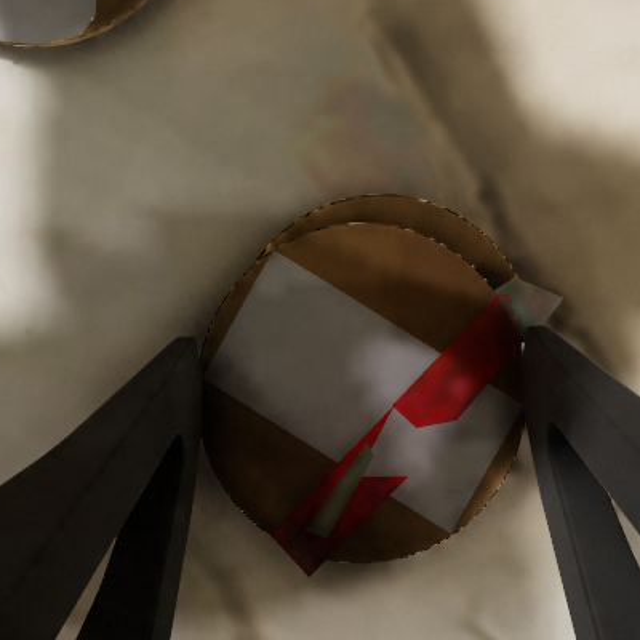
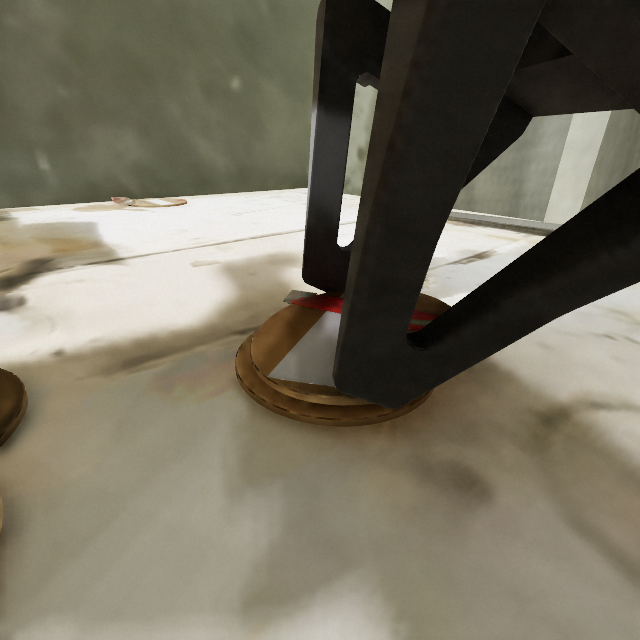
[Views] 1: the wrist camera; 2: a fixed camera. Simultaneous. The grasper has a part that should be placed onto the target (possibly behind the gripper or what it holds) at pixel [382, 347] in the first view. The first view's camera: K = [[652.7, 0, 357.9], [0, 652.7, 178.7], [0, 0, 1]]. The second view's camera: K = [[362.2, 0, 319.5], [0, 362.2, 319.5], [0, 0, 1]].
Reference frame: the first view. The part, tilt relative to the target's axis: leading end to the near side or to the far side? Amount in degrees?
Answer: Far side, 9 degrees
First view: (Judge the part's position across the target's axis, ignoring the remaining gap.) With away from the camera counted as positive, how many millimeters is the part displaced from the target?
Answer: 4 mm
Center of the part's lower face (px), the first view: [362, 386]
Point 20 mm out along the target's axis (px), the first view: [391, 387]
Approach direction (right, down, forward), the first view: [-0.04, -0.05, 1.00]
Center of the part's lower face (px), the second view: [355, 334]
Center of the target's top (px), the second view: [335, 352]
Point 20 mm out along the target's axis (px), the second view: [338, 285]
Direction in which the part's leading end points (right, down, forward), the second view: [0.13, 0.88, 0.45]
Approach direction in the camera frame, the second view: [-0.02, 0.90, 0.43]
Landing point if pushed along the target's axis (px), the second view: [354, 358]
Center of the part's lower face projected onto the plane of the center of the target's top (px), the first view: [361, 371]
